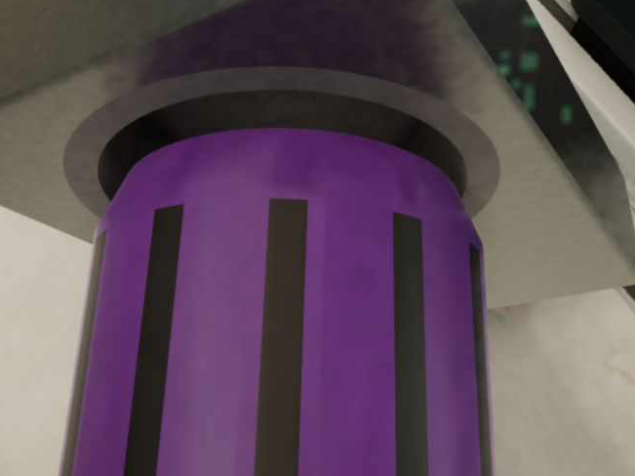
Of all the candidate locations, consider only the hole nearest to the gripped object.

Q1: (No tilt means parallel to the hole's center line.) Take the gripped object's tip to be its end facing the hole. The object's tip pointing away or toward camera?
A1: toward
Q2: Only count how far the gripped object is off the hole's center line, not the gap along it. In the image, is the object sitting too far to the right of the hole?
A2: Yes
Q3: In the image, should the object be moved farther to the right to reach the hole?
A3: No
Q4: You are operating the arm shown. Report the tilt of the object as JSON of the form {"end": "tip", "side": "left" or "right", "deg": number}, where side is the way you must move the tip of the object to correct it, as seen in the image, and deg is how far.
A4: {"end": "tip", "side": "left", "deg": 2}
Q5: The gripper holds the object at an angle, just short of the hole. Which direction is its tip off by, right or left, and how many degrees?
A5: Right, 2 degrees
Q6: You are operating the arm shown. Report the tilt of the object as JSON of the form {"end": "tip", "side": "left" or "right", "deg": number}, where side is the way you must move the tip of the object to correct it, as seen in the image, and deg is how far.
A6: {"end": "tip", "side": "left", "deg": 2}
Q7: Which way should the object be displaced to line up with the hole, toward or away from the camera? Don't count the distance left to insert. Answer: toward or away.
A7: away
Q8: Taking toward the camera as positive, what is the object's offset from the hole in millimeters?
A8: 4 mm
